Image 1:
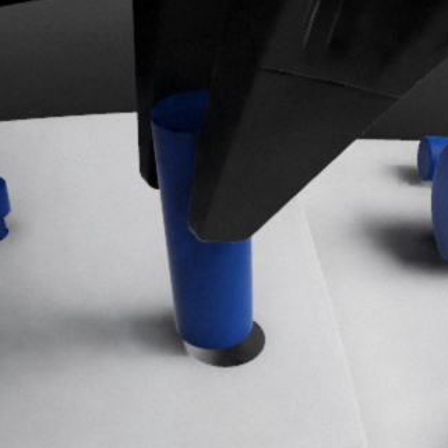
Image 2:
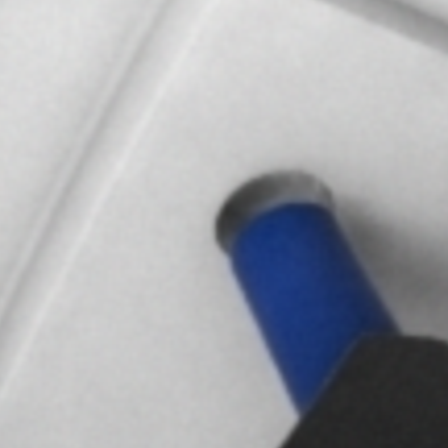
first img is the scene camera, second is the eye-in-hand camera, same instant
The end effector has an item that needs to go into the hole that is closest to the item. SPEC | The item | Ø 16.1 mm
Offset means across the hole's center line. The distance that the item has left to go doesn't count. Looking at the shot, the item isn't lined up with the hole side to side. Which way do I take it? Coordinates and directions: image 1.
Right

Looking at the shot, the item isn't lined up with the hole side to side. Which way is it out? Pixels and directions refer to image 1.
Left

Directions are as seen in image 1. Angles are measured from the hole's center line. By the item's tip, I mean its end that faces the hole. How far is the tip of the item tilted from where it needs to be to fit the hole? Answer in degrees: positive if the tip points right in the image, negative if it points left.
+2.9°

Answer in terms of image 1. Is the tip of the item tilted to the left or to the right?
The tip is tilted to the right.

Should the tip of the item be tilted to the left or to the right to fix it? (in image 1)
The tip should be tilted to the left.

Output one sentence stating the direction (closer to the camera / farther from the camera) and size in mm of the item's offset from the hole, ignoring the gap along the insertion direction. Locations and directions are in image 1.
The item is 1.9 mm farther from the camera.

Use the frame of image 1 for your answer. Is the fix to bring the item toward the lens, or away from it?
Toward the lens, 1.9 mm.

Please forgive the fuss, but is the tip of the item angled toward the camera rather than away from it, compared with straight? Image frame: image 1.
No
